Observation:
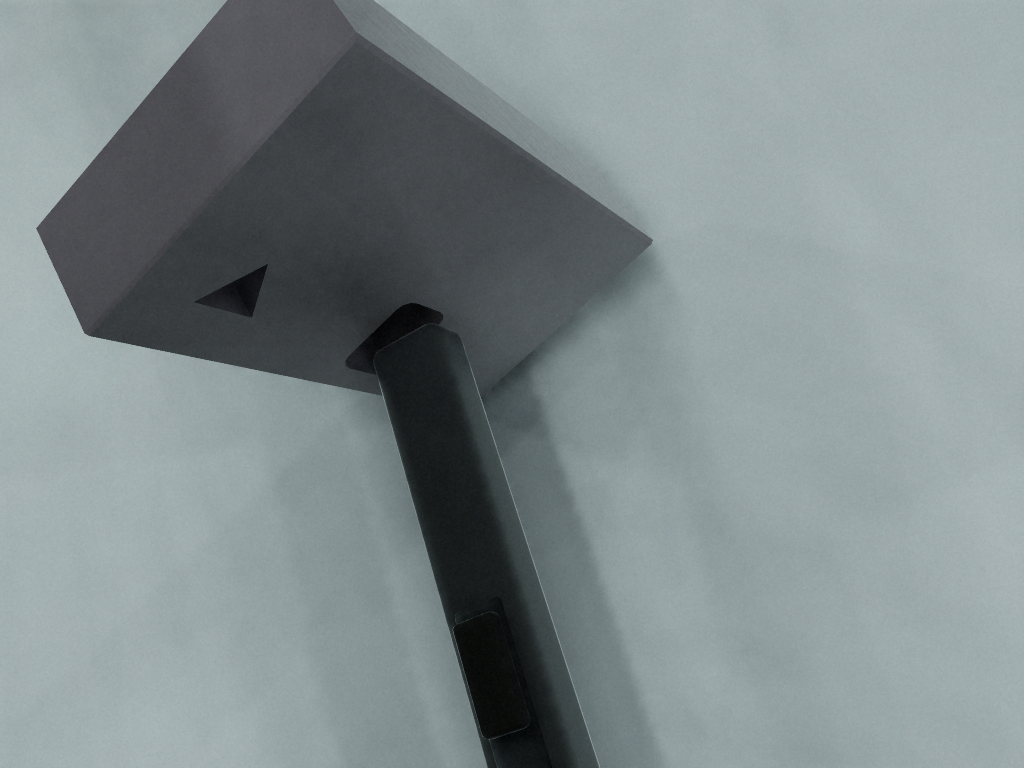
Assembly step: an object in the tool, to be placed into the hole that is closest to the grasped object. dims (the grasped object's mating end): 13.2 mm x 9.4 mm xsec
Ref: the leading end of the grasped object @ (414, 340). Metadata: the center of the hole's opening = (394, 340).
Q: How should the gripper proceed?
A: Tilt the object's rear end 14° right and 3° to the near side, pivoting on its leading end. Shift the object 2.6 mm left and 2.9 mm to the far side. Then guide it straight in.
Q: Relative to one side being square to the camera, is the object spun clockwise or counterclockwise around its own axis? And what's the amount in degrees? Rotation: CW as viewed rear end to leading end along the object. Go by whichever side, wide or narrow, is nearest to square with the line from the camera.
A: counterclockwise, 30°
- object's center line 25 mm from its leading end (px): (457, 484)
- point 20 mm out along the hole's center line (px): (454, 435)
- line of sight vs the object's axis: 65°
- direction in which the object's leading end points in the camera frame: [-0.30, -0.88, 0.36]
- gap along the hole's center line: 3.6 mm
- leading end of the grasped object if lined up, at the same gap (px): (405, 356)
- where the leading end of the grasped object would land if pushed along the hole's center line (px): (403, 323)
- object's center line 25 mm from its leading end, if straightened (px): (493, 464)
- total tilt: 14°
